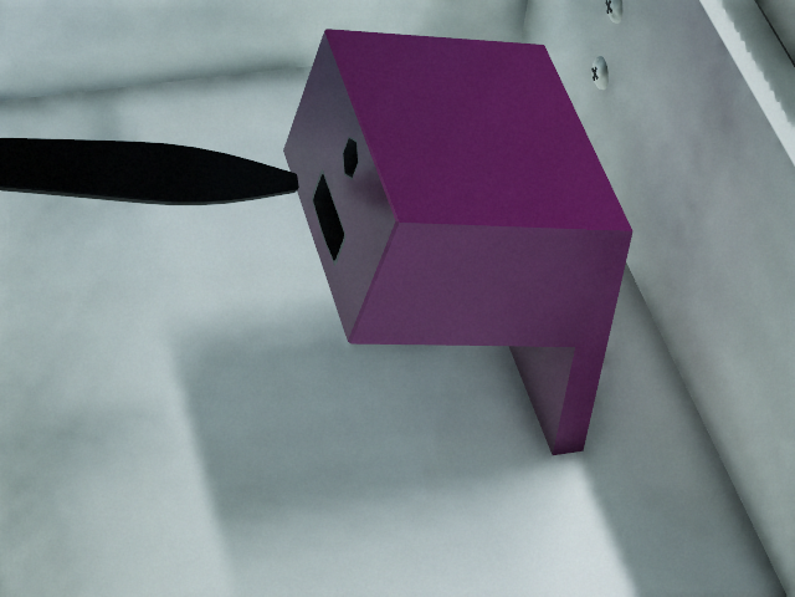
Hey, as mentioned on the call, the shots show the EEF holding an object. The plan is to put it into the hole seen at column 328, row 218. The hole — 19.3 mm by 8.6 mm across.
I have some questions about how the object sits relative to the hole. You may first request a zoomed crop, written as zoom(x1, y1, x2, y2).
zoom(90, 60, 390, 360)
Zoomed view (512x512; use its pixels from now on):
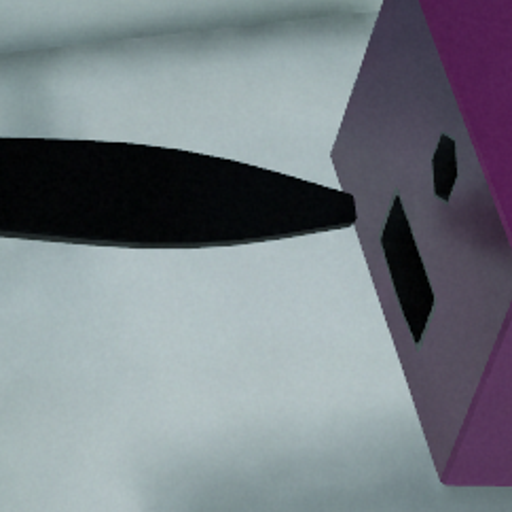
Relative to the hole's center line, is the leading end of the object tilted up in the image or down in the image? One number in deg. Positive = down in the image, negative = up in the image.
0
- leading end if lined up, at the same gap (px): (355, 268)
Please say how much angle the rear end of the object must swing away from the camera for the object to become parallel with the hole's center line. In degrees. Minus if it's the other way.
+3
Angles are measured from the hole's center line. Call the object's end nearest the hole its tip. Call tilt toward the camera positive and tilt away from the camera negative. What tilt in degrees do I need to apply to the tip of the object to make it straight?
+3°
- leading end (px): (352, 210)
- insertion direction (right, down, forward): [0.92, 0.02, 0.39]
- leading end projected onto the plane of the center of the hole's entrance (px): (404, 213)
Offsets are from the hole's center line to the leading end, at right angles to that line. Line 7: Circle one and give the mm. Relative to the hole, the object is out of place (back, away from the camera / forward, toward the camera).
Back, away from the camera, 2 mm
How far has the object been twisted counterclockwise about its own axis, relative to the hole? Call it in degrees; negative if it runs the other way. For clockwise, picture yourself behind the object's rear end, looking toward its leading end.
-22
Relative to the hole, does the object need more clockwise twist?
No.
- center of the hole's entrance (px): (406, 270)
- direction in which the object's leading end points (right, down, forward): [0.90, 0.03, 0.44]
